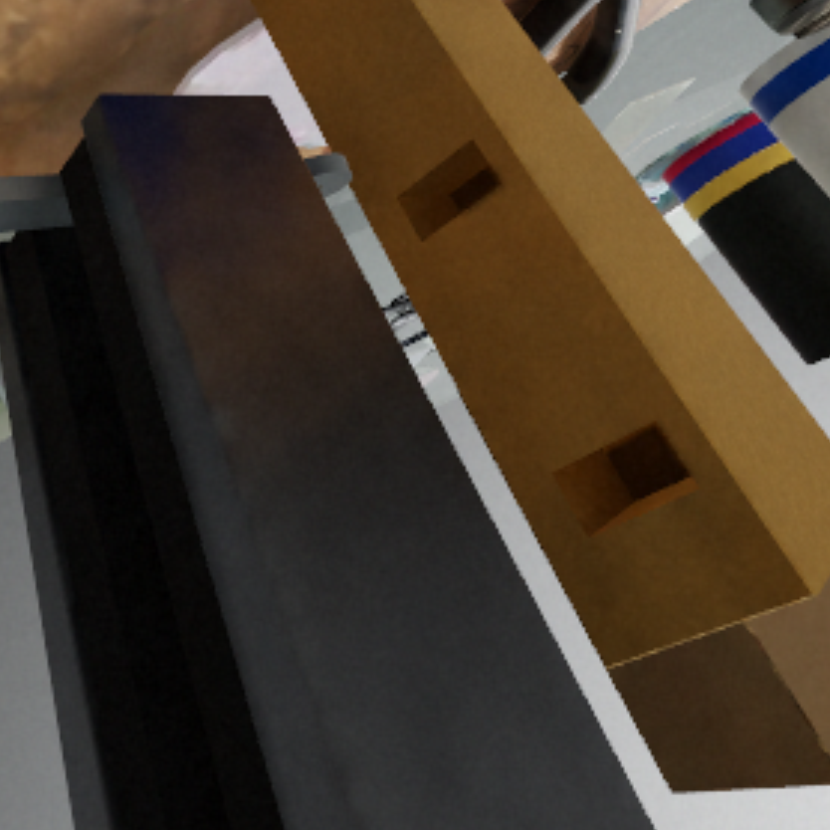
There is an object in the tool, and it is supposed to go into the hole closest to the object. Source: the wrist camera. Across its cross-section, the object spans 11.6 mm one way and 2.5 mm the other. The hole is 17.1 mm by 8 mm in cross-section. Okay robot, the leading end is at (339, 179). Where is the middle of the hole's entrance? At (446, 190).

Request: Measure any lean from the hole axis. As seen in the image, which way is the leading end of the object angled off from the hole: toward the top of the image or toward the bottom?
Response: top
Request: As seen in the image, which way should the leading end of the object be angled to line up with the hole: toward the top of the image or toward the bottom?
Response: bottom
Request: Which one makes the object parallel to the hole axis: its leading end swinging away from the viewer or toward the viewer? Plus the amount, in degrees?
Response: Away, 8 degrees
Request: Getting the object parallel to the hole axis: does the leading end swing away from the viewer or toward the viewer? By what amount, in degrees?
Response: Away, 8 degrees
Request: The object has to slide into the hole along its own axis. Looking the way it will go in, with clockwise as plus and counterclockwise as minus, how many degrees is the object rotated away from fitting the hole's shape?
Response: +6°
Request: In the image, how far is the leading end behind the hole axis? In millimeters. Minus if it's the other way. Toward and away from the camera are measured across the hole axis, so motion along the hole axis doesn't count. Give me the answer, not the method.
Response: 0.6
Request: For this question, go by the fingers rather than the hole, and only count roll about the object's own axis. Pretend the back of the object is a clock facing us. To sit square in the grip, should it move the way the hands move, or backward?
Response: It should move backward, 6°.
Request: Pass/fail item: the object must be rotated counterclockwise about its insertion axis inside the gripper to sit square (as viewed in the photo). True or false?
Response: True
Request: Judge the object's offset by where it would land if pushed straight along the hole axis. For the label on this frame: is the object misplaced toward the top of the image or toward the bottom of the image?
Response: Top
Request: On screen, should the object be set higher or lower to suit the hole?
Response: lower
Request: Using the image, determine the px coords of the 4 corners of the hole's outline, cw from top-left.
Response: (396, 197), (472, 138), (502, 183), (421, 242)
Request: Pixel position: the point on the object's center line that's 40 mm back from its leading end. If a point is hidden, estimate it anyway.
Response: (72, 200)
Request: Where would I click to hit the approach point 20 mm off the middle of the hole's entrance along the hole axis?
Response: (372, 194)
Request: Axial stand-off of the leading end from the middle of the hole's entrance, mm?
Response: 26.5 mm
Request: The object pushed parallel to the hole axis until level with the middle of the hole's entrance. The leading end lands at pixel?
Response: (441, 176)
